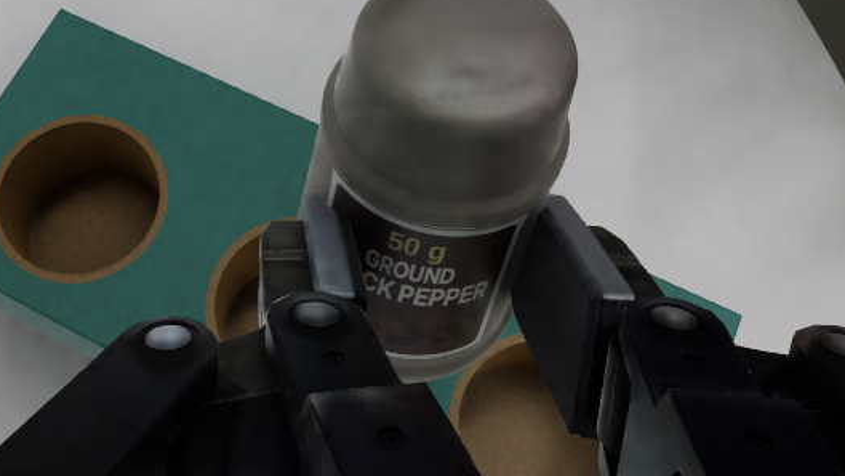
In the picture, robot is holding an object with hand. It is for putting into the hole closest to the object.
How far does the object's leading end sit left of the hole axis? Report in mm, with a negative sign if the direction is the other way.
-18
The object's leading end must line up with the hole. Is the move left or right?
Left
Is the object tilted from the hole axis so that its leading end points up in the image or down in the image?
Down
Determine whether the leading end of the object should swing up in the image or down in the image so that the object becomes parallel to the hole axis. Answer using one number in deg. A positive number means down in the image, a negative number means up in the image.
-12
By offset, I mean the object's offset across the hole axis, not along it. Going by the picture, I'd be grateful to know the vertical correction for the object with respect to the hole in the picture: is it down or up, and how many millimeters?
Up, 18 mm
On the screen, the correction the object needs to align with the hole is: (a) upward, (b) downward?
(a) upward
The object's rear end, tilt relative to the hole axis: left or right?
Right
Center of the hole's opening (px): (300, 306)
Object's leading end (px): (396, 276)
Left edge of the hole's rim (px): (214, 307)
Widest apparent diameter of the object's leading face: 233 px
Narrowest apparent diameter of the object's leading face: 197 px
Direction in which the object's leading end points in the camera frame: [-0.03, 0.60, 0.80]
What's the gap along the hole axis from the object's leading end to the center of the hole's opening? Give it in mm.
Hard to tell when looking along the axis: about 81 to 110 mm. A look from the side would settle it.
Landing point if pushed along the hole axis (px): (366, 368)
